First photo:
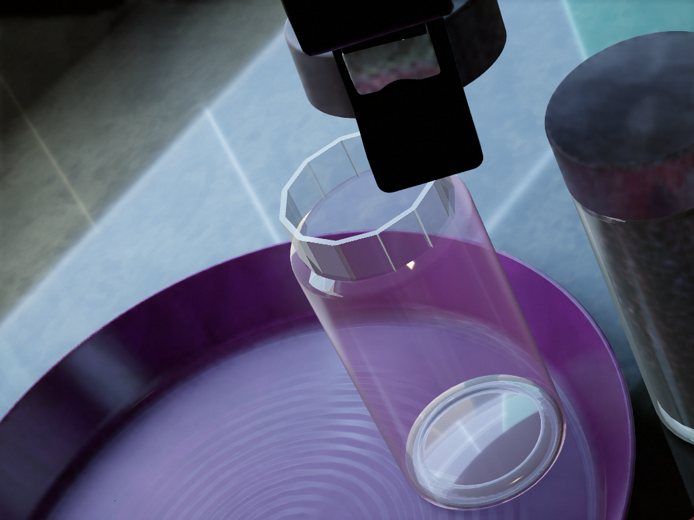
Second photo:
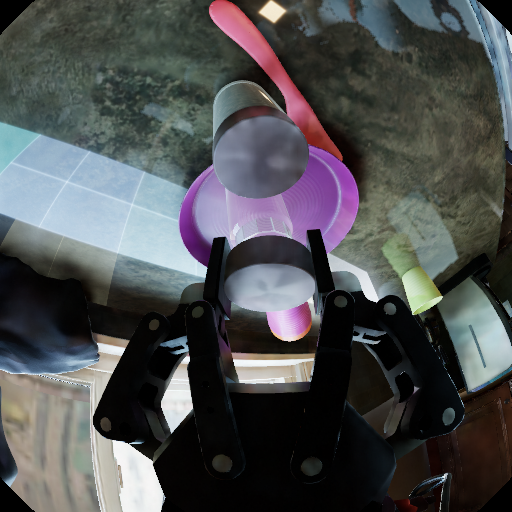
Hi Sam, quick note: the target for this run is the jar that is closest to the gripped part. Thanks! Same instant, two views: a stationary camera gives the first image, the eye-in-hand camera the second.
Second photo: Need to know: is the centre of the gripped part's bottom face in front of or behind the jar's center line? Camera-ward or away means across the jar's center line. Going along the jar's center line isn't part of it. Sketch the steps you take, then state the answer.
The second photo: leading end at (269, 265), jar at (265, 250)
The first photo: leading end at (405, 62), jar at (358, 183)
Let g be the gap along the axis, d the offset away from the second photo's camera, and s the offset to the right in the second photo
s ≈ 0.2 mm
In the second photo it looks 7.6 mm out along the axis: 0.79 g + 0.61 d = 7.6
In the first photo it looks 19.6 mm across the axis (right is positive): -0.99 d - 0.15 s = 19.6
Solving: g = 24.9 mm, d = -19.8 mm
So: In front
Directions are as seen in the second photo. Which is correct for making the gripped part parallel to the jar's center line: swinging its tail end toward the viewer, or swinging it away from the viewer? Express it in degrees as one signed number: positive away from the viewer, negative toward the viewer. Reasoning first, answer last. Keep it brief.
If it were straight, the gripped part would be seen about 56° from end-on
It's seen about 52° from end-on
Its tail end leans 56 - 52 = 4° toward the viewer, so its leading end points away from the viewer
So: 4
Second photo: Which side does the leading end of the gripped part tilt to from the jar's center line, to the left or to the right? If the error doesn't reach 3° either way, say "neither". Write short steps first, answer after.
Leading end at (269, 265)
10 mm back along its center line: (269, 282)
If it were straight, that would be at (273, 282)
The difference has a component of 3.1 px to the left
At about 2.14 px/mm, that's 3.1 / 2.14 = 1.4 mm
Its tail end leans asin(1.4 / 10) = 8° that way, so its leading end points to the right
So: Right
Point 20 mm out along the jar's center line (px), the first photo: (324, 114)
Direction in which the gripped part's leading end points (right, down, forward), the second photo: [0.01, -0.76, 0.64]
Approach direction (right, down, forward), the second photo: [-0.15, -0.79, 0.60]
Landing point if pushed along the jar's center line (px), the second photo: (261, 229)
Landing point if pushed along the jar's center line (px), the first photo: (444, 151)
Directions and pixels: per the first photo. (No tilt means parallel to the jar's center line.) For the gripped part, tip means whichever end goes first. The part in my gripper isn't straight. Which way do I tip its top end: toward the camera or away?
Toward the camera.
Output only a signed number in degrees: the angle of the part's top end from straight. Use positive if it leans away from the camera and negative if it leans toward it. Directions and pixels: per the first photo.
8
